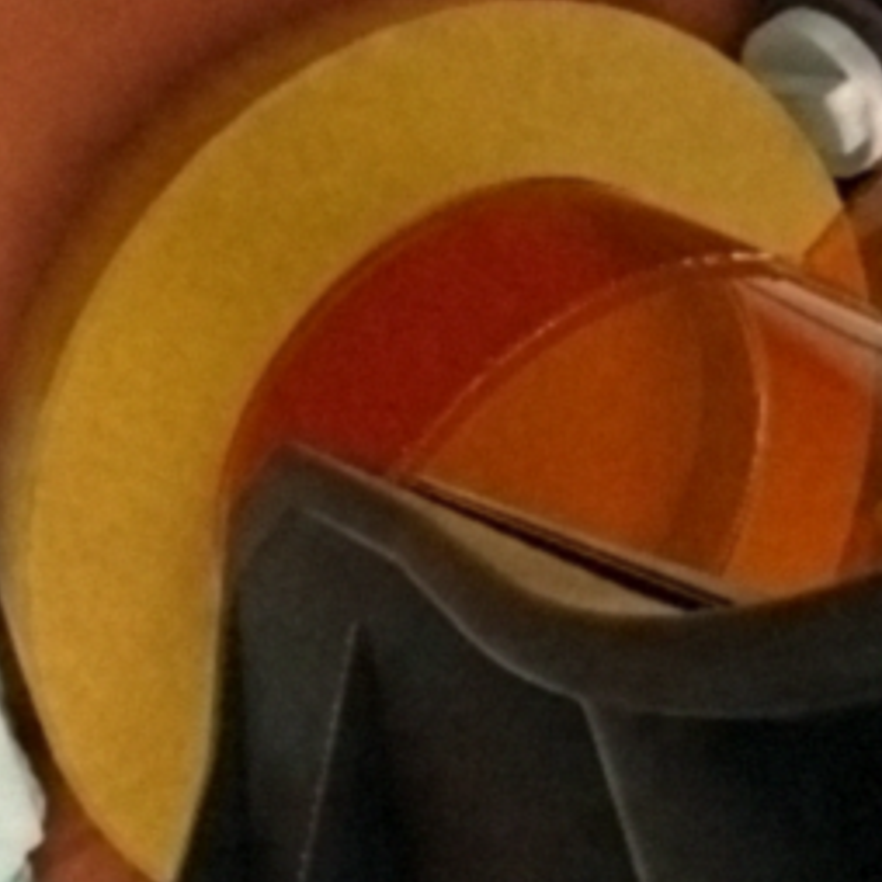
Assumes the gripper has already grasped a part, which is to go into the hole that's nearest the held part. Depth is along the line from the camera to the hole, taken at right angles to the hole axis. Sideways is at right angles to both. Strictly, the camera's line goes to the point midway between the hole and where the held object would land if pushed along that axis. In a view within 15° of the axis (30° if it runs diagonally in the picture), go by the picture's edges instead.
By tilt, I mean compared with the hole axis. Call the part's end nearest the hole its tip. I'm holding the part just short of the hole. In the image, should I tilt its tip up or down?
Down
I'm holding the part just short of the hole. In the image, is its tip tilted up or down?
Up
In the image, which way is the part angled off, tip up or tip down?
Tip up
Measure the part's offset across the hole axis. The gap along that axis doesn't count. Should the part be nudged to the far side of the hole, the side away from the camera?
Yes
